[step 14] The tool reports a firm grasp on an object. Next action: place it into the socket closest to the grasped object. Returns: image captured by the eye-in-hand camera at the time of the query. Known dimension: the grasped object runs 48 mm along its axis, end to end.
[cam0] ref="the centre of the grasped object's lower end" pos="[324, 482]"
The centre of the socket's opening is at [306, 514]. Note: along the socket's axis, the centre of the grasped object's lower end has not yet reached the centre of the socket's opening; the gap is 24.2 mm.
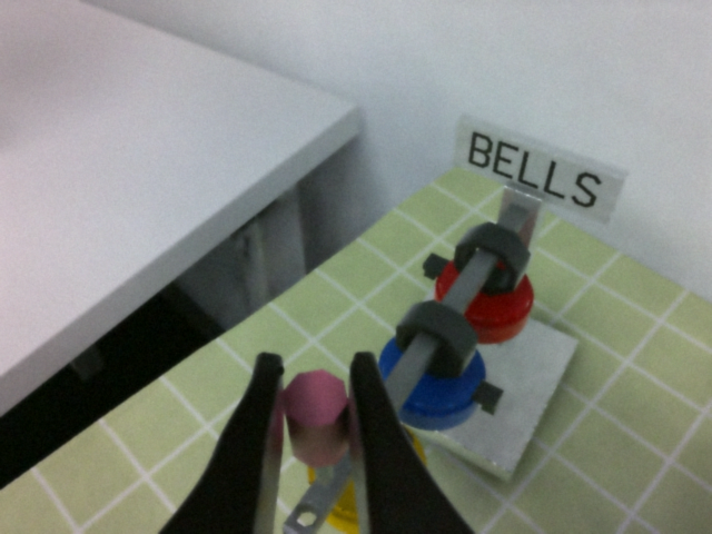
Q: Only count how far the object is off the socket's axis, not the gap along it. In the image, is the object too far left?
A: No

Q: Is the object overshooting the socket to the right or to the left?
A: right

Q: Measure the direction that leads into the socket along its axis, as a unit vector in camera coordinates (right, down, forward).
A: [0.01, 0.66, 0.75]

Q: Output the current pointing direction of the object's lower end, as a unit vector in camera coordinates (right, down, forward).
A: [0.01, 0.66, 0.75]

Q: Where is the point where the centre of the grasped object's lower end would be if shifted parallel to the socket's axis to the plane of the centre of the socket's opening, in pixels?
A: [327, 514]

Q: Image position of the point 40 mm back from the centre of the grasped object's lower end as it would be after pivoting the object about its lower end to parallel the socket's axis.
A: [318, 414]
